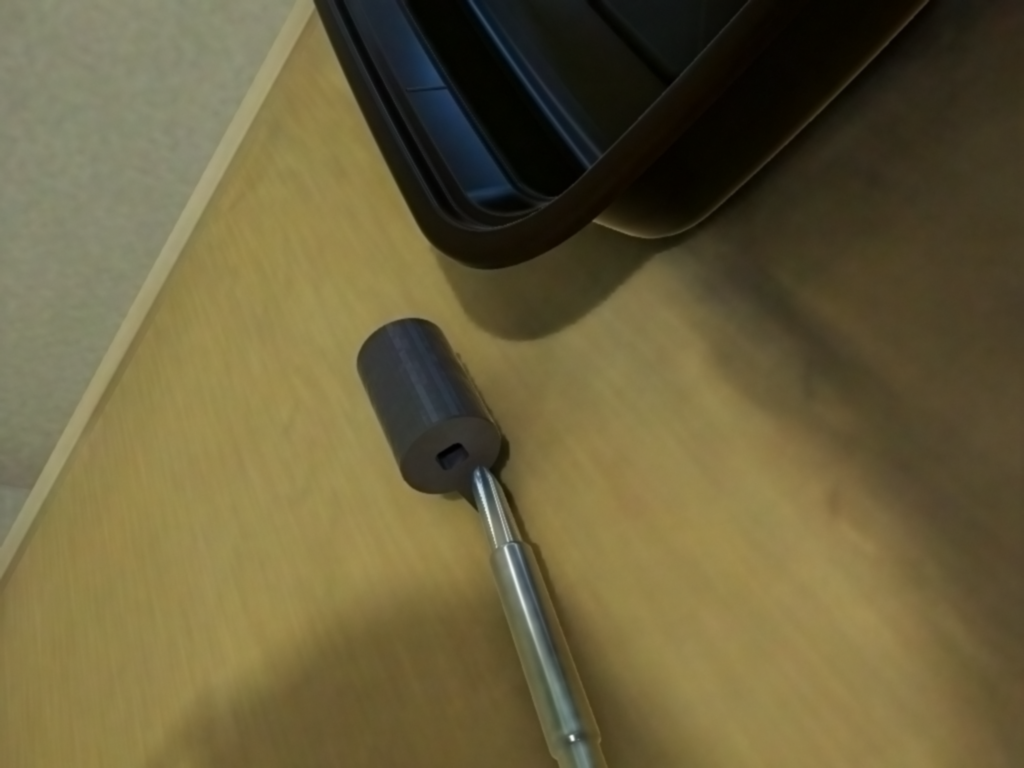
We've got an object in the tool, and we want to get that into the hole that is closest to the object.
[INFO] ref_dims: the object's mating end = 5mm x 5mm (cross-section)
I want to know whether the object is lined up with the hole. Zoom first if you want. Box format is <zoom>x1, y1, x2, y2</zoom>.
<zoom>370, 410, 560, 600</zoom>
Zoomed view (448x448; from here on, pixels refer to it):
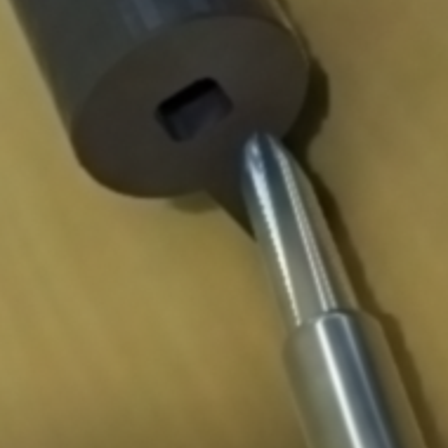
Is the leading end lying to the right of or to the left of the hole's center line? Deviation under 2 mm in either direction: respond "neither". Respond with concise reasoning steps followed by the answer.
Leading end at (257,132), hole at (193,110)
Gap along the axis ≈ 2.6 mm
Pushed straight in, it lands at (246,110)
Its miss has a component of 46.3 px to the right
Scale that way ≈ 12.45 px/mm
Offset = 46.3 / 12.45 = 3.7 mm
=> Right
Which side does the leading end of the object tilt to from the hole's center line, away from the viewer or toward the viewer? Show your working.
If it were straight, the object would be seen about 50° from end-on
It's seen about 49° from end-on
Its rear end leans 50 - 49 = 1° toward the viewer, so its leading end points away from the viewer
=> Away
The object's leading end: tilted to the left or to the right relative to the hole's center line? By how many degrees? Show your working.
Leading end at (257,132)
30 mm back along its center line: (362,435)
If it were straight, that would be at (408,422)
The difference has a component of 46.6 px to the left
At about 14.22 px/mm, that's 46.6 / 14.22 = 3.3 mm
Its rear end leans asin(3.3 / 30) = 6° that way, so its leading end points to the right
=> Right, 6°
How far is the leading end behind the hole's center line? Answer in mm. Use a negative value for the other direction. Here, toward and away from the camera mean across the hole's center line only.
3.0
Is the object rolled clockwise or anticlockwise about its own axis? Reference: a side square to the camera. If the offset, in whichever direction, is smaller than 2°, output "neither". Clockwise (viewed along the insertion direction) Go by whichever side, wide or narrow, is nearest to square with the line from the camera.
Anticlockwise
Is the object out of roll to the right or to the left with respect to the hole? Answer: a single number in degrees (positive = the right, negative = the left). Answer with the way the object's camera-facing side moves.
-4
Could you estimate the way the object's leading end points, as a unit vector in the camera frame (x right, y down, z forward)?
[-0.27, -0.65, 0.71]
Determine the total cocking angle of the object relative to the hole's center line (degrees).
7°
